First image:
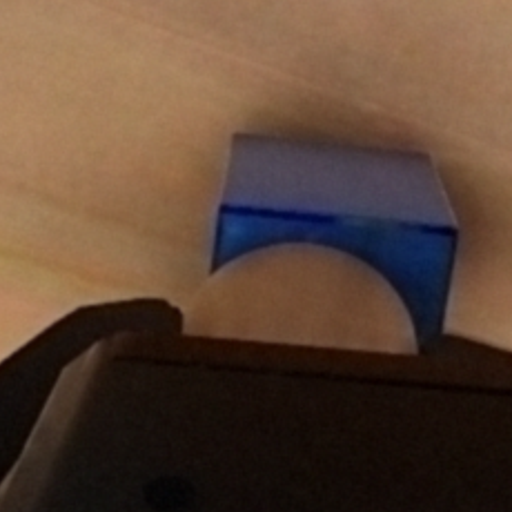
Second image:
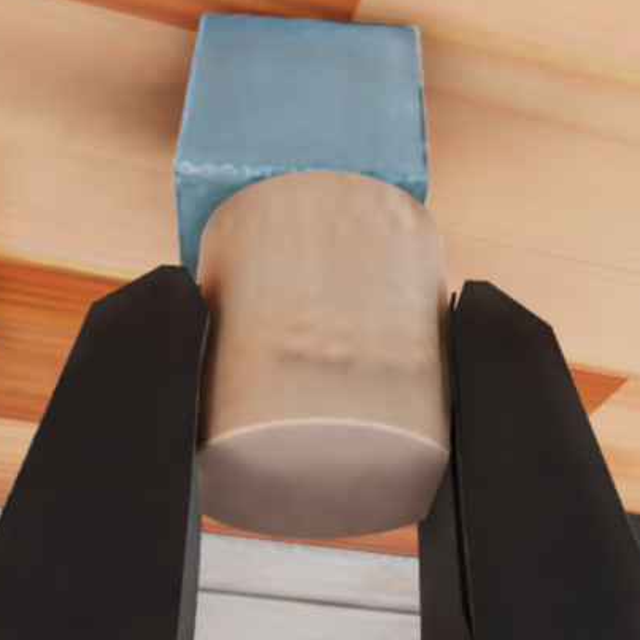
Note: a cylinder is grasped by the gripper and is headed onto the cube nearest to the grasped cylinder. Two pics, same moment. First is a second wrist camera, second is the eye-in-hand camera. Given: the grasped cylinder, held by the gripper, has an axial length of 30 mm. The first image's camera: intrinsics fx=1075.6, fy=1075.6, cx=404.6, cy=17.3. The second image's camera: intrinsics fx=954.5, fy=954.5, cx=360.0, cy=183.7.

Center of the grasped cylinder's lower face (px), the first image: (295, 354)
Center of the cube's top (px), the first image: (323, 333)
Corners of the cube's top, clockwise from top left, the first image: (215, 202), (462, 227), (425, 456), (188, 438)
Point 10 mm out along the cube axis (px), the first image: (325, 377)
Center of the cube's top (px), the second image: (296, 255)
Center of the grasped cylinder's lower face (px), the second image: (322, 246)
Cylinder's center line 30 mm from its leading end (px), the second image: (319, 484)
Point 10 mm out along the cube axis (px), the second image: (292, 324)
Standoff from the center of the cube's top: 0.5 mm
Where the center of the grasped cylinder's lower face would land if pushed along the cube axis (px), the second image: (322, 243)
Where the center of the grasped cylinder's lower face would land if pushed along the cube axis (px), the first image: (295, 352)
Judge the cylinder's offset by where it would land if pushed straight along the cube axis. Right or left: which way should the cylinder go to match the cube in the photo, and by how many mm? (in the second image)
Left, 3.2 mm
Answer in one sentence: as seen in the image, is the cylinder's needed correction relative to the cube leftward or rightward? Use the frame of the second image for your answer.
Its needed correction is leftward.
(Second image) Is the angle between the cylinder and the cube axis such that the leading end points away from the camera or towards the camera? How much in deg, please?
Towards, 1°
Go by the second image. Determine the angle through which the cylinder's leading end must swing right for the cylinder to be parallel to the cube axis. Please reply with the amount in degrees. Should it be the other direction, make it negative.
1
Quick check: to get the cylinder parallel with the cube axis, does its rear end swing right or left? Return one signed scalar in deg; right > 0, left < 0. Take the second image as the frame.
-1
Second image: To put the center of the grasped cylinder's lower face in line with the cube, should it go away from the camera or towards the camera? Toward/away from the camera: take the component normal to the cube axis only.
Away
